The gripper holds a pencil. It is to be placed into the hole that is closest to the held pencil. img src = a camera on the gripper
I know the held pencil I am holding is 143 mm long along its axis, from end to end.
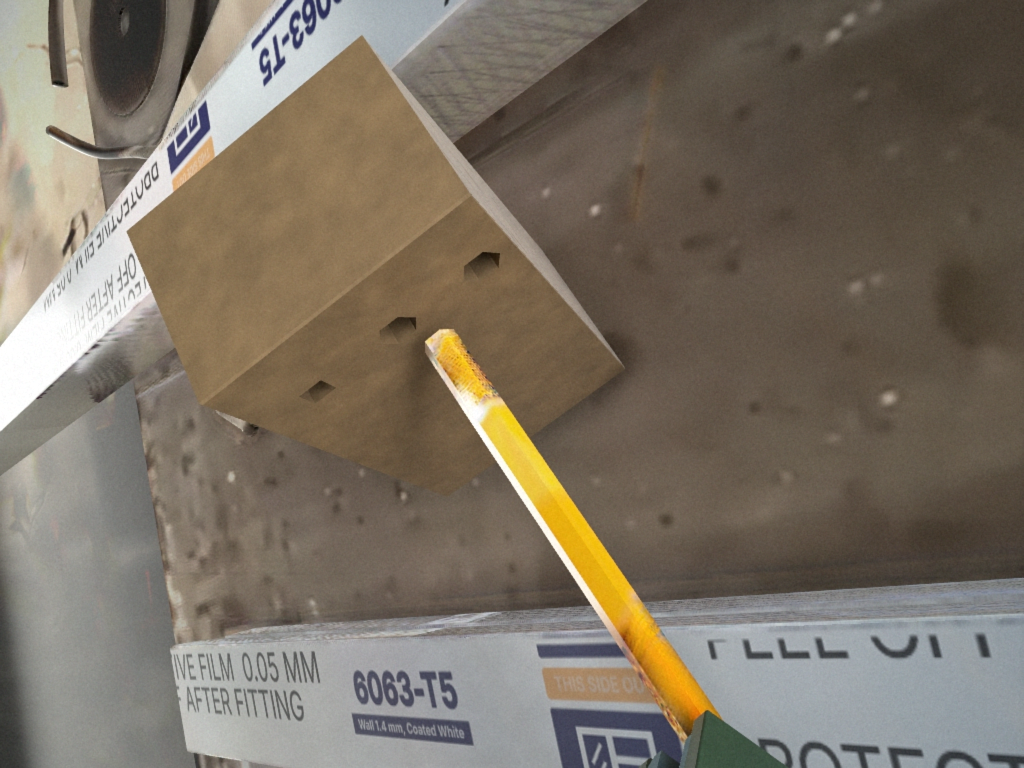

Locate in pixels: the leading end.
[439, 340]
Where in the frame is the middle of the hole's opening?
[398, 330]
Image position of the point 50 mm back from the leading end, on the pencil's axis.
[562, 524]
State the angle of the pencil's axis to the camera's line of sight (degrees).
59 deg
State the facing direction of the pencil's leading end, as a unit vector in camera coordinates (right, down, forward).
[-0.51, -0.73, 0.44]
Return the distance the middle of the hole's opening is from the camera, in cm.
20.0 cm
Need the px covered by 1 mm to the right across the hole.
4.5
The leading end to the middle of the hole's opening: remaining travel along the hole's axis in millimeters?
7 mm
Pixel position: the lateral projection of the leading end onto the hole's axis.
[412, 354]
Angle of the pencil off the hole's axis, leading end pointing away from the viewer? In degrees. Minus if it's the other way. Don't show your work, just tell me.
+1
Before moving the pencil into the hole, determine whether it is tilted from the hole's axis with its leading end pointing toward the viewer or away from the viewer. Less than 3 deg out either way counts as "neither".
neither
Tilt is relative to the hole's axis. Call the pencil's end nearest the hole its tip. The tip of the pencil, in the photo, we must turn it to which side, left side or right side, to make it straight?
right
